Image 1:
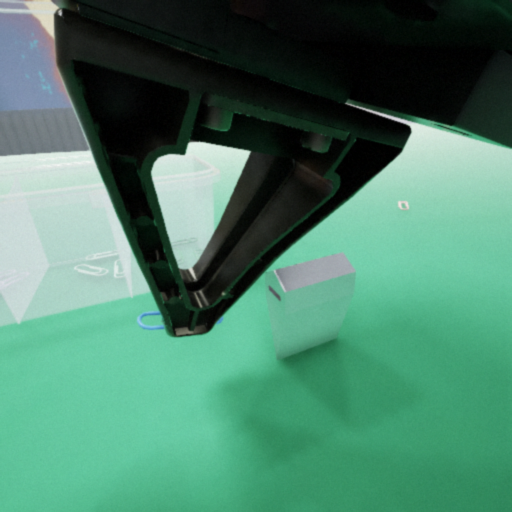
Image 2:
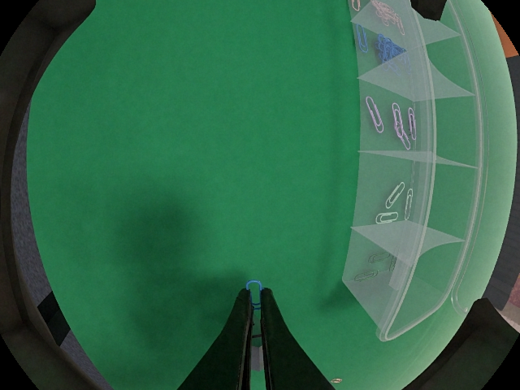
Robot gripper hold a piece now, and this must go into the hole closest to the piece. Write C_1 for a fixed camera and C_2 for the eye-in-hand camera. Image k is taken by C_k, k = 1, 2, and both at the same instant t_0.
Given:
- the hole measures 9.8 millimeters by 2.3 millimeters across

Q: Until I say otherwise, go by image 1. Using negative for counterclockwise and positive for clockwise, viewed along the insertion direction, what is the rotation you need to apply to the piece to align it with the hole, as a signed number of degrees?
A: -12°
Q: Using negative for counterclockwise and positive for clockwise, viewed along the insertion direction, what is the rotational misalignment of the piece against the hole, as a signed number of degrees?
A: +12°
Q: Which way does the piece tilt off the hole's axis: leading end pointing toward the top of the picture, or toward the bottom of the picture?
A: Down
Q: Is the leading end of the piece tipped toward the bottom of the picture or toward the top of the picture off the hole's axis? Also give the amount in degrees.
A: 12 degrees down
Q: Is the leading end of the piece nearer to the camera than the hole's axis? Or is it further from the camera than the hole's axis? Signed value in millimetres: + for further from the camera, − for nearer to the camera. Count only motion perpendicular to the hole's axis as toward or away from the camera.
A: 3.4
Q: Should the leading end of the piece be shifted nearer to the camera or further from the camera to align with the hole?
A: Nearer
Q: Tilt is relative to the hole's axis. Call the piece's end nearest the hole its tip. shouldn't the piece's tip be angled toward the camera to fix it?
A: yes
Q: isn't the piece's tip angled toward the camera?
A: no
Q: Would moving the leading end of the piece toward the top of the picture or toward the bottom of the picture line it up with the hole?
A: Up
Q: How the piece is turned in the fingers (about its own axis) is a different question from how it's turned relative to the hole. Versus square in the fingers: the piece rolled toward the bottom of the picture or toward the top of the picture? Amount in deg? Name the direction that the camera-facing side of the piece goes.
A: 1 degree down
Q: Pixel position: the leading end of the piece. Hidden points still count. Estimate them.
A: (222, 314)
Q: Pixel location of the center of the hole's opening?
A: (274, 292)
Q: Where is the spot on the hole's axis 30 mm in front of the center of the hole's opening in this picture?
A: (192, 316)
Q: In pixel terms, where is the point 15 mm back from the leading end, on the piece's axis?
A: (180, 317)
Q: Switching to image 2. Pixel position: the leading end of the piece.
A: (256, 309)
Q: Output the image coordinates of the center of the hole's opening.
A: (255, 336)
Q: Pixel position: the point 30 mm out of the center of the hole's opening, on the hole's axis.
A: (254, 300)
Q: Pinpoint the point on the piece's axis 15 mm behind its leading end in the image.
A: (255, 295)
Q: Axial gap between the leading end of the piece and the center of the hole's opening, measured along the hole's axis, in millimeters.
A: 19.5 mm
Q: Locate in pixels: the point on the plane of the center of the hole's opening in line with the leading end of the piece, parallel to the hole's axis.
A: (256, 331)
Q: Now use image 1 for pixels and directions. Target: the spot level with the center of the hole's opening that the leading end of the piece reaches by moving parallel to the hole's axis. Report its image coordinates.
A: (272, 299)
